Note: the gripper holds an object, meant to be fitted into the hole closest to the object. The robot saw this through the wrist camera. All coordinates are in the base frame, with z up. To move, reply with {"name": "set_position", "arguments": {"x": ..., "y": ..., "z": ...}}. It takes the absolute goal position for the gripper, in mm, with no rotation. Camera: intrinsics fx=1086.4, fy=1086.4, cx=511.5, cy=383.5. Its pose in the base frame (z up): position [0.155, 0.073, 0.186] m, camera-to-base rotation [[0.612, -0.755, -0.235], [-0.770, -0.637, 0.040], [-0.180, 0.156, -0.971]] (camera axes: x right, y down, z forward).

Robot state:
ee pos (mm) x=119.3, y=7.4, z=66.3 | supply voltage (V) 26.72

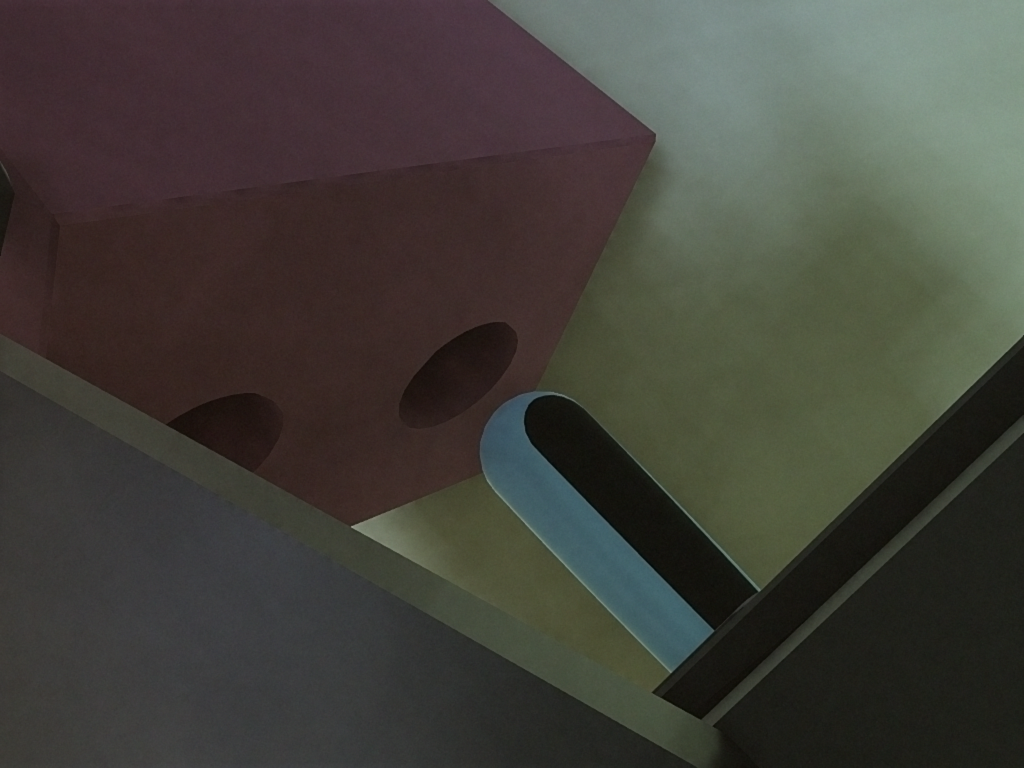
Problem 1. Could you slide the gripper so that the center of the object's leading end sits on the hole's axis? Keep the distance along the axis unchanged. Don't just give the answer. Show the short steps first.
Now at x=119.3, y=7.4, z=66.3
Move by x=-0.1, y=1.0, z=2.3
x: 119.3 - 0.1 = 119.2
y: 7.4 + 1.0 = 8.4
z: 66.3 + 2.3 = 68.6
Final answer: {"name": "set_position", "arguments": {"x": 119.2, "y": 8.4, "z": 68.6}}

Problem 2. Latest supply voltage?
26.72 V
